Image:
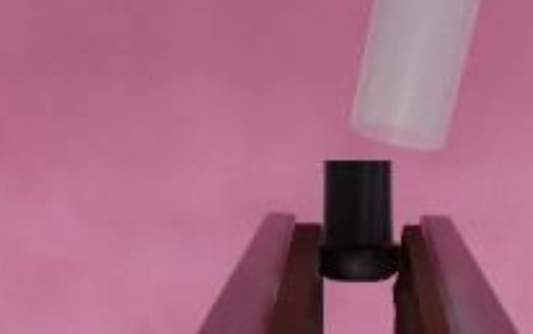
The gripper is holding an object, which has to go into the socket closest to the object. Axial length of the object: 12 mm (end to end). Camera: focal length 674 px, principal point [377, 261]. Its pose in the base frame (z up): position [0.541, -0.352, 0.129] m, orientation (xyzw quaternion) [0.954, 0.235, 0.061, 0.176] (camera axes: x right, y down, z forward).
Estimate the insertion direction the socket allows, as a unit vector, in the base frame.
[-0.28, 0.96, 0.03]

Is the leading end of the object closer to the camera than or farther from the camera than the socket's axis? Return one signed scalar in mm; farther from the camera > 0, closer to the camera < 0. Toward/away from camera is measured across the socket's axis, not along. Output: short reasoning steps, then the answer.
Leading end at [357, 160], socket at [396, 134]
Gap along the axis ≈ 3.3 mm
Pushed straight in, it lands at [364, 128]
Its miss has a component of 1.1 px closer to the camera
Scale that way ≈ 2.07 px/mm
Offset = 1.1 / 2.07 = 0.5 mm
=> -0.5

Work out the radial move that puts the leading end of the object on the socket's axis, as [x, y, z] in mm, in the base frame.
[3.2, 0.9, -0.3]

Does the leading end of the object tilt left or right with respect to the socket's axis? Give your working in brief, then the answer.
Leading end at [357, 160]
10 mm back along its center line: [358, 257]
If it were straight, that would be at [339, 249]
The difference has a component of 20.4 px right
At about 9.52 px/mm, that's 20.4 / 9.52 = 2.1 mm
Its rear end leans asin(2.1 / 10) = 12° that way, so its leading end points left
=> Left

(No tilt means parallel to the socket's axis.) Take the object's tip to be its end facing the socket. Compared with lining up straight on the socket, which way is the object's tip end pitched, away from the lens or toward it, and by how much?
Away from the lens, 14°

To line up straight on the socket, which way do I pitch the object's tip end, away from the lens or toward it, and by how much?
Toward the lens, 14°

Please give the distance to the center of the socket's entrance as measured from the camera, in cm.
6.9 cm

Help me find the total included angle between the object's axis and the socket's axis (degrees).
18
